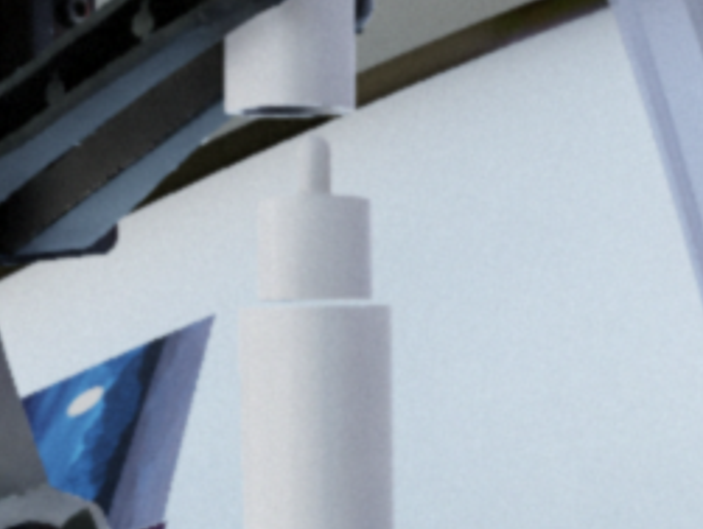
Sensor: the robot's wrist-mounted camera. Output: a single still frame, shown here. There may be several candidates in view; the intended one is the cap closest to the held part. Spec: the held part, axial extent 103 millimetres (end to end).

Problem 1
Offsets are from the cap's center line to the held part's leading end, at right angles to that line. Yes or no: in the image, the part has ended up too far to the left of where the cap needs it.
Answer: No
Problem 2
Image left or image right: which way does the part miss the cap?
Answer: Image right
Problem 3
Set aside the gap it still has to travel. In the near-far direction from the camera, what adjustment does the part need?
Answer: Move it farther from the camera.
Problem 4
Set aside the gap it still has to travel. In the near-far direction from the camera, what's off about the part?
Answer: It's too near the camera.
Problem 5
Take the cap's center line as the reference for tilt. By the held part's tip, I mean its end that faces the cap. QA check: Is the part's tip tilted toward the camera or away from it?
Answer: The tip is tilted 8° away from the camera.
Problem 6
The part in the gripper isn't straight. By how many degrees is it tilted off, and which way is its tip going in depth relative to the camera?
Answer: 8°, tip away from the camera
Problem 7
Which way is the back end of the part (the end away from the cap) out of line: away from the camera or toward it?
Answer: Toward it
